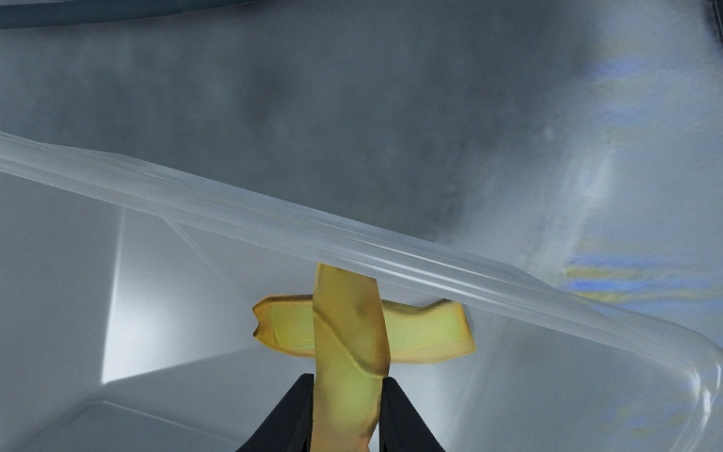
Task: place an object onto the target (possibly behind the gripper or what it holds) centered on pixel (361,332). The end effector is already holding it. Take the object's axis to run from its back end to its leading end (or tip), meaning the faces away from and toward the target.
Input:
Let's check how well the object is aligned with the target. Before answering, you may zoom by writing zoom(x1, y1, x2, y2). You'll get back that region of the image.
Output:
zoom(160, 72, 540, 452)
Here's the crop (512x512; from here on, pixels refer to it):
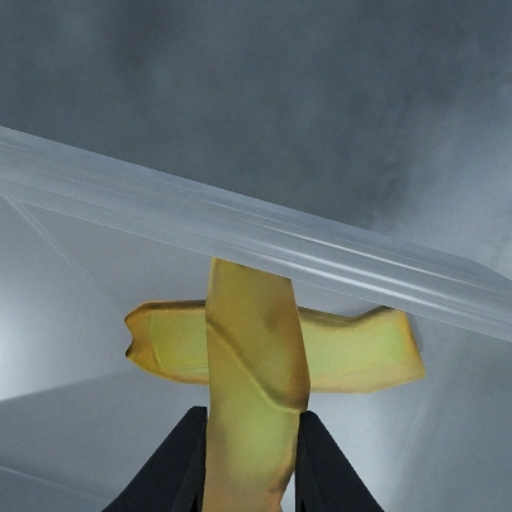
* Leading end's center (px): (253, 419)
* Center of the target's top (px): (271, 350)
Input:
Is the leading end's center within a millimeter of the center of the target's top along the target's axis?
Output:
No
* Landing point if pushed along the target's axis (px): (269, 343)
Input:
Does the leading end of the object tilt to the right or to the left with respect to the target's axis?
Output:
Left
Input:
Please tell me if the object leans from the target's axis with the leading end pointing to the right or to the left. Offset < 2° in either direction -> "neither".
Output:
Left
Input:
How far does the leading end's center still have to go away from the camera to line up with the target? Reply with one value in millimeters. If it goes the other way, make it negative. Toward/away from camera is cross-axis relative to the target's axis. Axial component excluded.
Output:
1.7
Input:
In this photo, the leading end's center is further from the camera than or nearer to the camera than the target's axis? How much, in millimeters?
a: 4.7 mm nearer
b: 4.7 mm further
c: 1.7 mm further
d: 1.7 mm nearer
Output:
d
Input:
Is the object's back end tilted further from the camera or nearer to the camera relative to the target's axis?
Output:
Further
